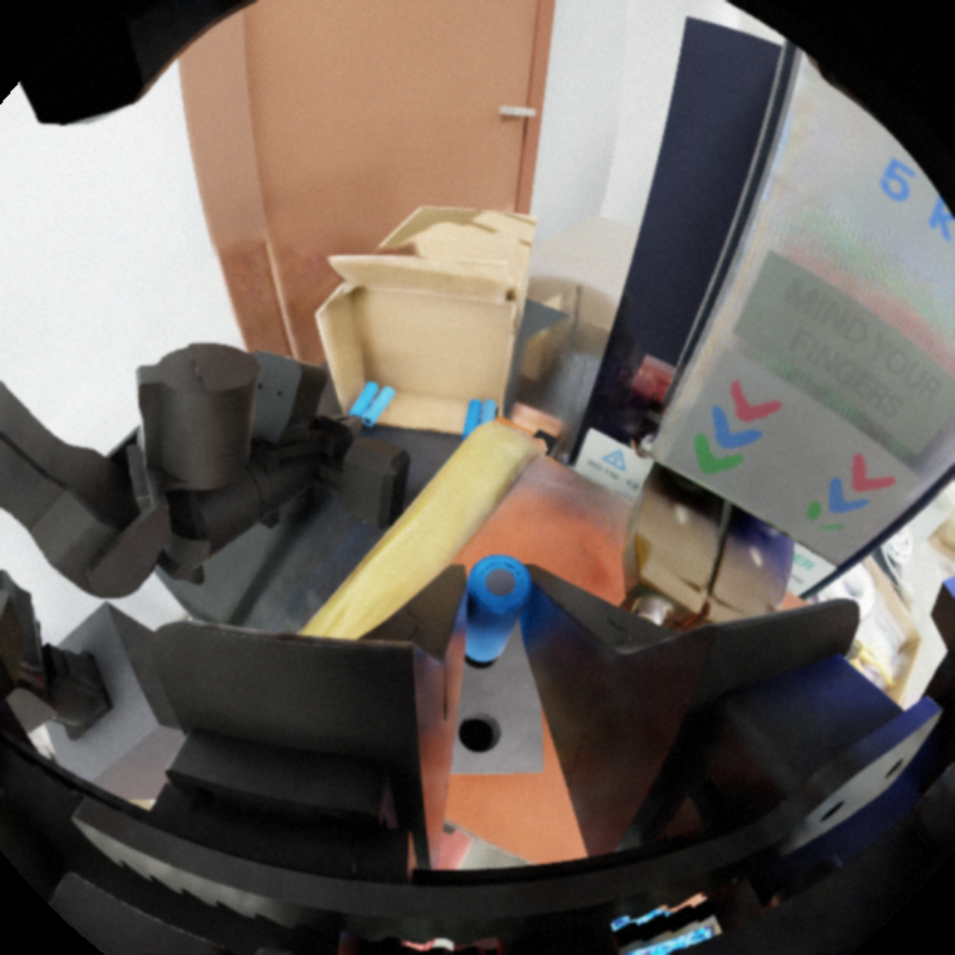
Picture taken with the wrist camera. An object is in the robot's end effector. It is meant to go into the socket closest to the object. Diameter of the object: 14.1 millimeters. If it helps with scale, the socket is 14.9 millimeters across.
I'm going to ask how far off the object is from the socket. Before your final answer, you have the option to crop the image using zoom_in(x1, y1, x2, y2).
zoom_in(380, 560, 530, 710)
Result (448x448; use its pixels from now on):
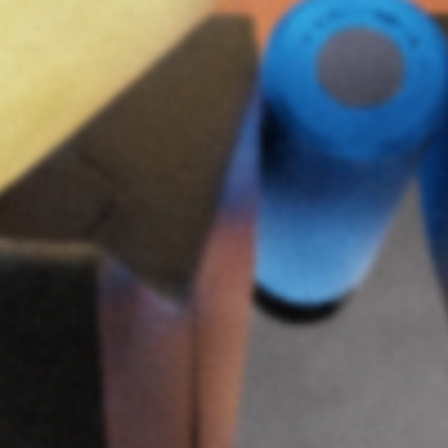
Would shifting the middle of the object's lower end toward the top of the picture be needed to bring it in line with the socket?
Yes
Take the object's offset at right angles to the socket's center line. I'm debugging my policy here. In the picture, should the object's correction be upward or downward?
Upward
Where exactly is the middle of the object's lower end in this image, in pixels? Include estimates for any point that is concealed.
[307, 242]
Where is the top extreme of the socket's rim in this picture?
[299, 212]
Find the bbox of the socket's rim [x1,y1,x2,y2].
[239, 212, 358, 324]
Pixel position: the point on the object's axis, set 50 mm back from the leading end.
[360, 65]
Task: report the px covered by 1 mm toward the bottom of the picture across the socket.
7.5
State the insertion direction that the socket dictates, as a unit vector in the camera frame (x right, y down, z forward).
[-0.06, 0.61, 0.79]
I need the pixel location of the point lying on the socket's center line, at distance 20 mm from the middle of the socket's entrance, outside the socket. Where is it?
[311, 226]
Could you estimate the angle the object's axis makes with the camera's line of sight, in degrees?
16 degrees
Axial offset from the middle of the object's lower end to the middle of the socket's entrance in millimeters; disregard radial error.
Unclear when looking along the axis: about 14 to 31 mm. A look from the side would help.
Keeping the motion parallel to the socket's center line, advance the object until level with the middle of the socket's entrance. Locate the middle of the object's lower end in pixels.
[294, 289]
